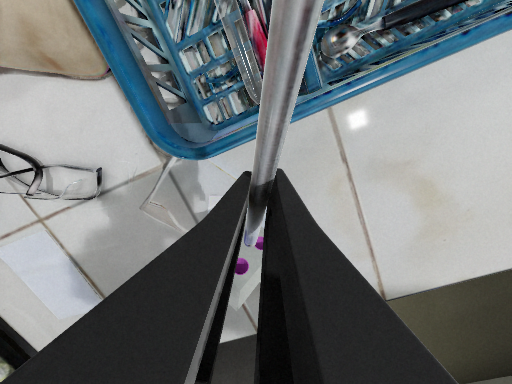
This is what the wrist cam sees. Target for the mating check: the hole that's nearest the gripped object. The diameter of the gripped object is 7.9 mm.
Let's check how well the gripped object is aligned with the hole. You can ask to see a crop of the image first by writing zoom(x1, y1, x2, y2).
zoom(170, 190, 300, 320)
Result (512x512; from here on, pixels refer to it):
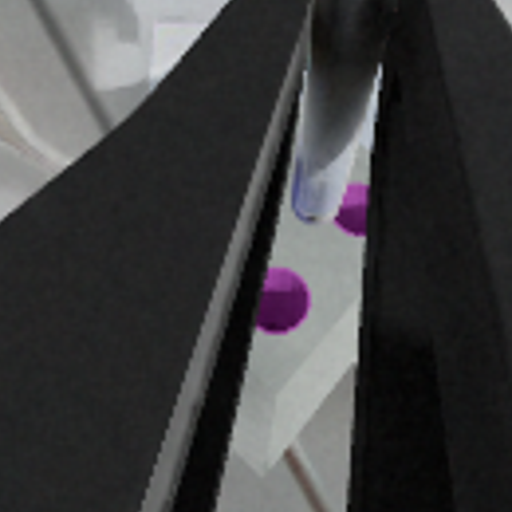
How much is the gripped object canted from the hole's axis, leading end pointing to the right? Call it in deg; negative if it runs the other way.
0
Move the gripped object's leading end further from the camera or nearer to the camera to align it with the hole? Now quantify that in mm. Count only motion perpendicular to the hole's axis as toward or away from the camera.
2.9 mm further
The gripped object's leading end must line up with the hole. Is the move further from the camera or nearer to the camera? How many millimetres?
2.9 mm further
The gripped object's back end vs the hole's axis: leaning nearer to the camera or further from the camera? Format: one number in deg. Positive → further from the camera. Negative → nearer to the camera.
-12
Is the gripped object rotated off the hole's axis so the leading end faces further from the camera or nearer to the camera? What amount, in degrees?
12 degrees further
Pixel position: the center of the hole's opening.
(276, 299)
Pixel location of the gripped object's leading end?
(315, 201)
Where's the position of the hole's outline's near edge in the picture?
(271, 331)
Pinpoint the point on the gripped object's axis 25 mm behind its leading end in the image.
(330, 128)
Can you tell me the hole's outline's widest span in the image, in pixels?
64
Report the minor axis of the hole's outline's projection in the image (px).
61
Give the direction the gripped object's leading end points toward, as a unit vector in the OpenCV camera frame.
[-0.10, 0.59, 0.80]
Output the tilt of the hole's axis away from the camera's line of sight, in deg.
26
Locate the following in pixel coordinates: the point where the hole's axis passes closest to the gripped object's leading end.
(292, 182)
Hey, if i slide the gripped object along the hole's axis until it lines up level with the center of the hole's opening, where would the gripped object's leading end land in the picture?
(294, 317)
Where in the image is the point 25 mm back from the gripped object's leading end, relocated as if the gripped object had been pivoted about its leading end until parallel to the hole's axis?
(334, 95)
